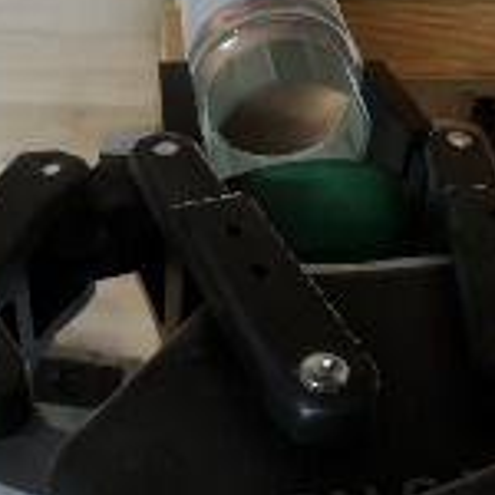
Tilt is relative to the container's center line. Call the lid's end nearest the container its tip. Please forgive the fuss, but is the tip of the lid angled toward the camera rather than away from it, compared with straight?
Yes
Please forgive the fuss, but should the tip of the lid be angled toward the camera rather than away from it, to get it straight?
No
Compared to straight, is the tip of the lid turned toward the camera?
Yes
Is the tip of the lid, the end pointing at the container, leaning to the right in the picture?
Yes
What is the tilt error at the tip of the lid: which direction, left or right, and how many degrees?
Right, 8°
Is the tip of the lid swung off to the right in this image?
Yes.
